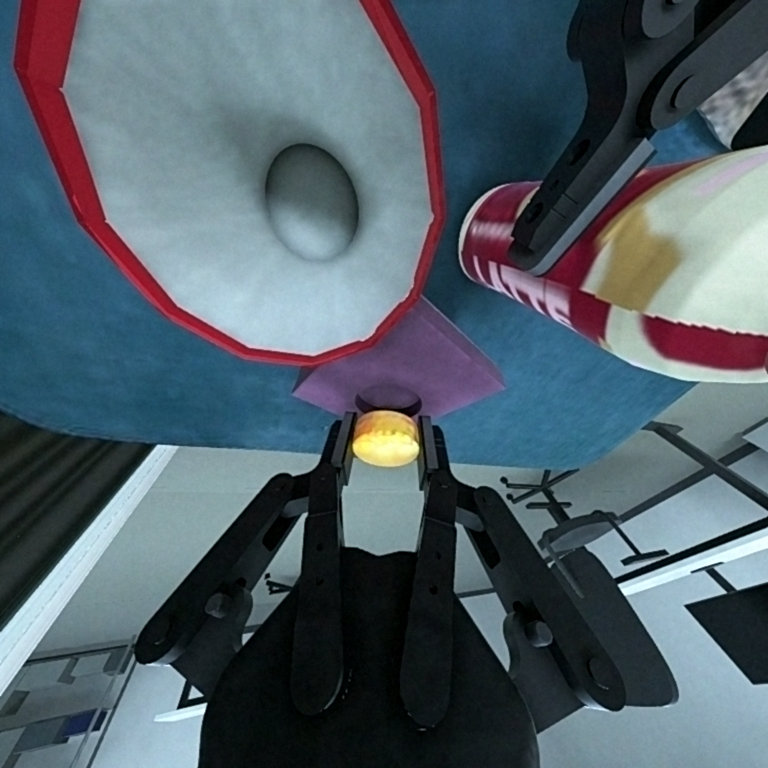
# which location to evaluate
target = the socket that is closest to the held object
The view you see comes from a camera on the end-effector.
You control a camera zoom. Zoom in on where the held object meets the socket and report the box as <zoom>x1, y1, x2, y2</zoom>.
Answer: <zoom>330, 330, 460, 460</zoom>
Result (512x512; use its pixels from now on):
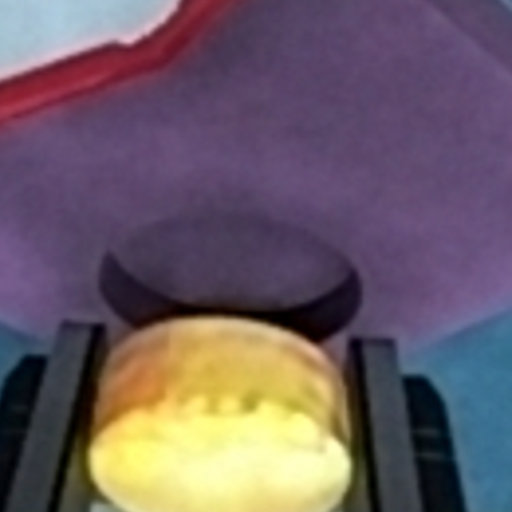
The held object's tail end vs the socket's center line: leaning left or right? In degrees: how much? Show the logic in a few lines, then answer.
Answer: Leading end at [221, 388]
10 mm back along its center line: [217, 442]
If it were straight, that would be at [216, 448]
The difference has a component of 0.7 px right
At about 6.6 px/mm, that's 0.7 / 6.6 = 0.1 mm
Its tail end leans asin(0.1 / 10) = 1° that way, so its leading end points left
=> right, 1 degree
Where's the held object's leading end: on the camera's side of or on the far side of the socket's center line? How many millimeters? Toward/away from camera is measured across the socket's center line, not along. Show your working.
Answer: Leading end at [221, 388], socket at [229, 293]
Gap along the axis ≈ 15.8 mm
Pushed straight in, it lands at [227, 303]
Its miss has a component of 10.1 px away from the camera
Scale that way ≈ 3.17 px/mm
Offset = 10.1 / 3.17 = 3.2 mm
=> far side, 3.2 mm
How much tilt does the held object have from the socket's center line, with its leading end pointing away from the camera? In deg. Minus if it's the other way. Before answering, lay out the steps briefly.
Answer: If it were straight, the held object would be seen about 63° from end-on
It's seen about 53° from end-on
Its tail end leans 63 - 53 = 10° towards the camera, so its leading end points away from the camera
=> 10
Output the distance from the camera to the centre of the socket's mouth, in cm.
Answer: 15.1 cm
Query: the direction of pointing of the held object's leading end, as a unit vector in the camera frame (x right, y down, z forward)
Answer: [0.06, -0.67, 0.74]
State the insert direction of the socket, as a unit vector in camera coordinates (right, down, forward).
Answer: [0.07, -0.79, 0.61]
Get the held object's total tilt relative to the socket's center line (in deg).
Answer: 10 degrees
